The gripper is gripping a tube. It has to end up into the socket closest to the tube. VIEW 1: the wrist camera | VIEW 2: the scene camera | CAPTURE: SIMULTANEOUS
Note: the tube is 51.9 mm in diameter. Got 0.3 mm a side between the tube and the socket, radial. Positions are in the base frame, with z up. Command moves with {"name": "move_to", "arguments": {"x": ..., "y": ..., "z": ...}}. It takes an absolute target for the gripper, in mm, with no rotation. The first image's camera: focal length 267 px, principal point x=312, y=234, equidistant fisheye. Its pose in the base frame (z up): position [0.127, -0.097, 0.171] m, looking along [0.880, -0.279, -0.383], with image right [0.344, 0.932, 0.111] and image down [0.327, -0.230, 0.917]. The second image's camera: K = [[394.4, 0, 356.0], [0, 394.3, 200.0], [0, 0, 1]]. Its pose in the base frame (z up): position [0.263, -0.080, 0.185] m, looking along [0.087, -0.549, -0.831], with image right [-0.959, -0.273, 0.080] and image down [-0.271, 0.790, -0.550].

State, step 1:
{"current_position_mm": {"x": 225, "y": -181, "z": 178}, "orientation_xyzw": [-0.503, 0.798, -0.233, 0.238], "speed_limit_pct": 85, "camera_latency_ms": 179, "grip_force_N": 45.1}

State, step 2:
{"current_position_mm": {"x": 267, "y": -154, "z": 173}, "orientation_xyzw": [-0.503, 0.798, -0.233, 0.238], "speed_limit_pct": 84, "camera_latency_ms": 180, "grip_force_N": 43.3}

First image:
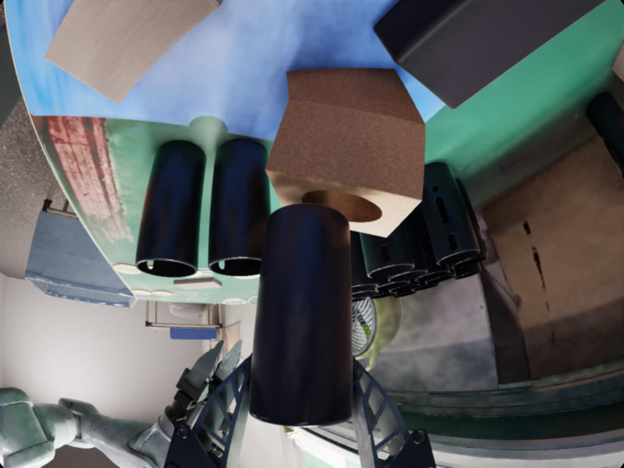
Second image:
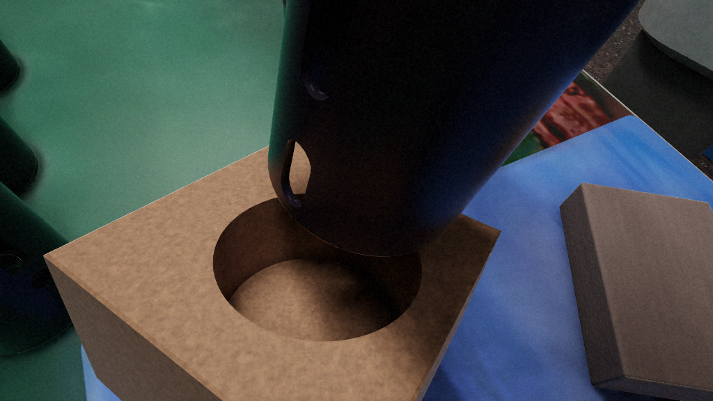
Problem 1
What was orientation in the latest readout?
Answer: [-0.503, 0.798, -0.233, 0.238]

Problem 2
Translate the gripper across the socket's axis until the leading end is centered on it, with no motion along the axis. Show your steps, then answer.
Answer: Now at {"x": 267, "y": -154, "z": 173}
Move by {"x": 6, "y": 16, "z": 6}
x: 267 + 6 = 273
y: -154 + 16 = -138
z: 173 + 6 = 179
Answer: {"name": "move_to", "arguments": {"x": 273, "y": -138, "z": 179}}
